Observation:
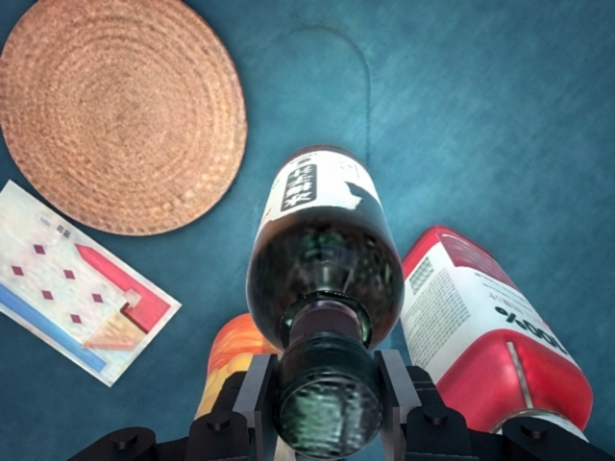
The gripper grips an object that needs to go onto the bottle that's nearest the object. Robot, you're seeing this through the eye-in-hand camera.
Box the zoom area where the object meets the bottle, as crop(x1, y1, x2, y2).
crop(210, 280, 380, 450)
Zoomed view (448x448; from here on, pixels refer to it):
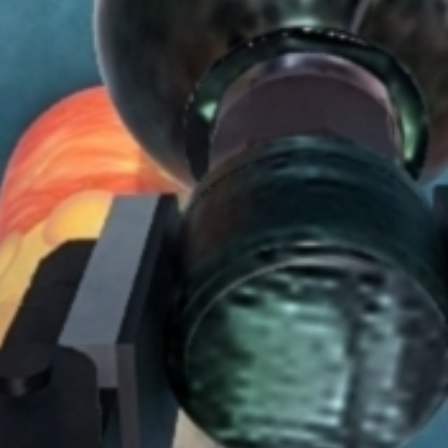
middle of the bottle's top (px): [307, 214]
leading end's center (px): [306, 248]
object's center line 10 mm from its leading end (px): [309, 308]
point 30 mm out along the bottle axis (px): [312, 395]
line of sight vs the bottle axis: 35°
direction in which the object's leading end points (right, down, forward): [0.01, -0.35, 0.94]
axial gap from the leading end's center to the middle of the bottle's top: 11.0 mm
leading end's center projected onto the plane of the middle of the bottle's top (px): [305, 191]
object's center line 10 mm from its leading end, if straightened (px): [308, 308]
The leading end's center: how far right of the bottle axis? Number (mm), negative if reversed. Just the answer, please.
-0.2
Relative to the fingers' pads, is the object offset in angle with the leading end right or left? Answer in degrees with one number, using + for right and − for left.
-1
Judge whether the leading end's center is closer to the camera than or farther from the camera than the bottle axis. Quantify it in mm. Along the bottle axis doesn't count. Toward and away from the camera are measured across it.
3.2 mm closer
